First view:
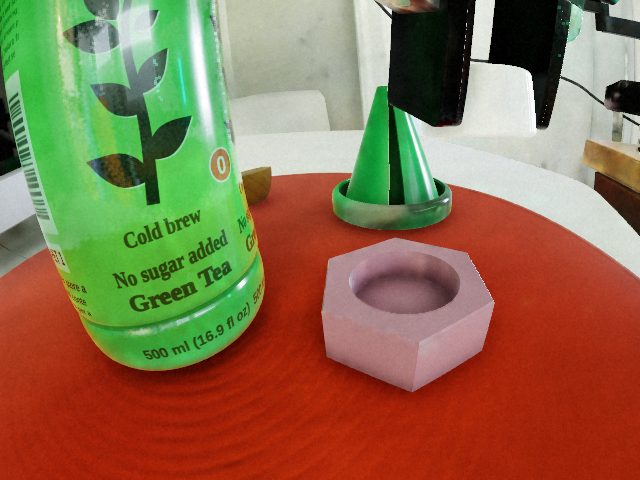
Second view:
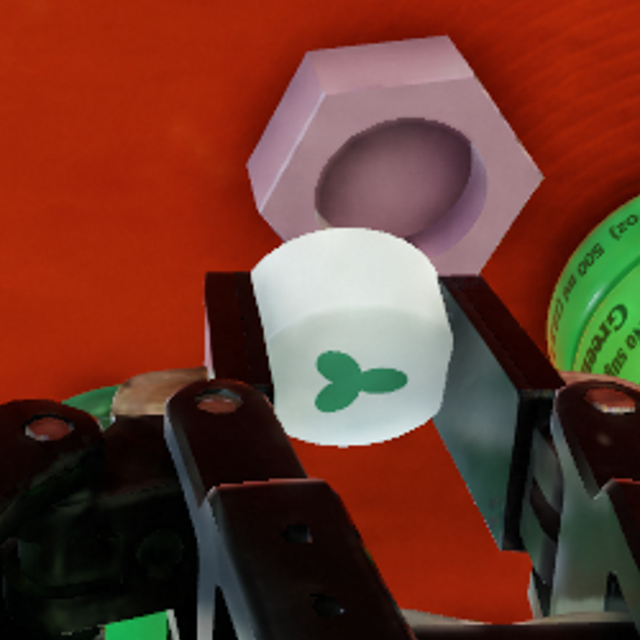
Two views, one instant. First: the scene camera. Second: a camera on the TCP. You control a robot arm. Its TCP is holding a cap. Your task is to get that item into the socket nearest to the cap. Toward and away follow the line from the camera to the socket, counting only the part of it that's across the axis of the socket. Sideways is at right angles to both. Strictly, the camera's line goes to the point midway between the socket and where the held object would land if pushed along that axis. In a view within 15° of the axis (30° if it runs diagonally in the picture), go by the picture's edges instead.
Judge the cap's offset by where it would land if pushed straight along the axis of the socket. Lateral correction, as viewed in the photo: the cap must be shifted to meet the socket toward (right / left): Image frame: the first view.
Left
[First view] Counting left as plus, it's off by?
-18 mm
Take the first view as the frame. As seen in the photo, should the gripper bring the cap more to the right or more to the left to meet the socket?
It should bring it more to the left.
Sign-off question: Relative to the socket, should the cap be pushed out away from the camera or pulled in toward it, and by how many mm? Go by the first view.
In toward the camera, 8 mm
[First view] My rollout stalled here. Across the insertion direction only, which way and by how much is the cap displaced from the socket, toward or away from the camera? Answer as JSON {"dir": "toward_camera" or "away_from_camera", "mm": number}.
{"dir": "away_from_camera", "mm": 8}
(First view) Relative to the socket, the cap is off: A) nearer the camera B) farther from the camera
B
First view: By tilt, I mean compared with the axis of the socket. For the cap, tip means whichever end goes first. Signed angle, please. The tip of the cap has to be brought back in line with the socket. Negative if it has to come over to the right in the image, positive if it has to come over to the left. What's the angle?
4.0°
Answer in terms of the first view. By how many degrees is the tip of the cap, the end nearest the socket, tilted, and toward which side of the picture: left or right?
4.0° to the right
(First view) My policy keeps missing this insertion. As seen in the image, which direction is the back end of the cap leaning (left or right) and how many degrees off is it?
Left, 4.0 degrees
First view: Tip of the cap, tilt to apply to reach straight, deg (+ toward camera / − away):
-8.2°
